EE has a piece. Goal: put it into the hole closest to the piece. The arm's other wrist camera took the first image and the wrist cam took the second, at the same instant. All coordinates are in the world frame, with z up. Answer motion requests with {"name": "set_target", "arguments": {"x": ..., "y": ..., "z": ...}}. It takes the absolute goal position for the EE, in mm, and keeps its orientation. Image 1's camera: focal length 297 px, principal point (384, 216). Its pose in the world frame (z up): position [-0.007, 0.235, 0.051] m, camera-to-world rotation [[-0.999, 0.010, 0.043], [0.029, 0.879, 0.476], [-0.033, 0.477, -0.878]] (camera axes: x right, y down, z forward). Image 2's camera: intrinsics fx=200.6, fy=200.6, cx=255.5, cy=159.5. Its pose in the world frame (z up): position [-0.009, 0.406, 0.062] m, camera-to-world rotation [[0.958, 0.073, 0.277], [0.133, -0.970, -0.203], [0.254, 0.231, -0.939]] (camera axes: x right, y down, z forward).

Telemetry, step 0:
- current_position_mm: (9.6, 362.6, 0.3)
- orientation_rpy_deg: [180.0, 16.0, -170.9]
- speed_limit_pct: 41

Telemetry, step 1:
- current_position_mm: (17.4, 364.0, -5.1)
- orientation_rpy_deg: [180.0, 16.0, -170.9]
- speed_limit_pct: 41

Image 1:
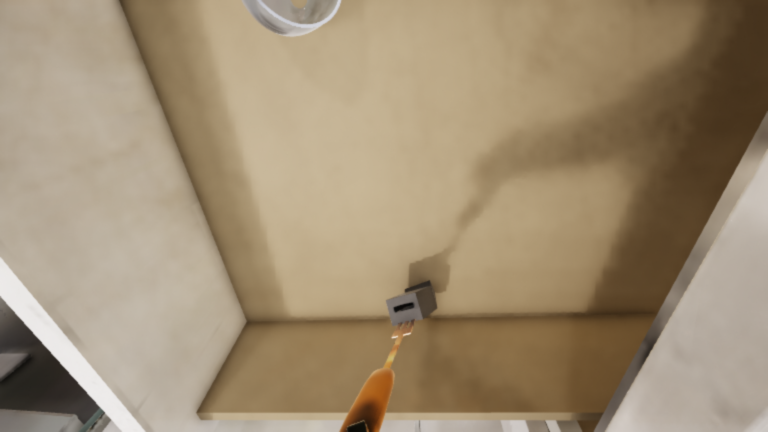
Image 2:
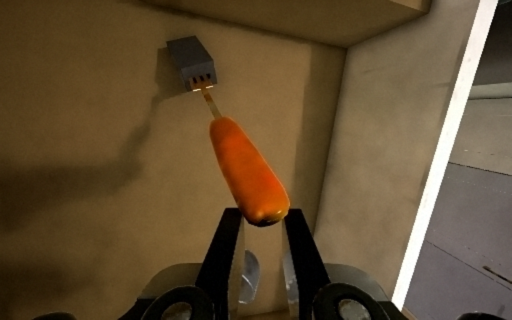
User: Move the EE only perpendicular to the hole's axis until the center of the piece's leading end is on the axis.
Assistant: {"name": "set_target", "arguments": {"x": 24.4, "y": 358.3, "z": -12.4}}
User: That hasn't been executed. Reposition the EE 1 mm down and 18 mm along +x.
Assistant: {"name": "set_target", "arguments": {"x": 35.4, "y": 364.0, "z": -6.1}}
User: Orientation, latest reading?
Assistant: [180.0, 16.0, -170.9]
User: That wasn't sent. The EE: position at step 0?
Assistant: (9.6, 362.6, 0.3)
